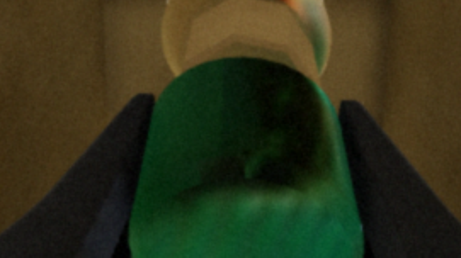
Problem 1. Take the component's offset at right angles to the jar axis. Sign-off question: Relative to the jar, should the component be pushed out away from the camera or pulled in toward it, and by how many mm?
In toward the camera, 2 mm
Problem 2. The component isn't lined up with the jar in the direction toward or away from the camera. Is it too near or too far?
Too far
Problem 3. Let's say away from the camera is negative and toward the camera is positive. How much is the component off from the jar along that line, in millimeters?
-2 mm
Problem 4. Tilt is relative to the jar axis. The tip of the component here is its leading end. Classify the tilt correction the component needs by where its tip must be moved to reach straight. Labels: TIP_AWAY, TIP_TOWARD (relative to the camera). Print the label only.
TIP_AWAY
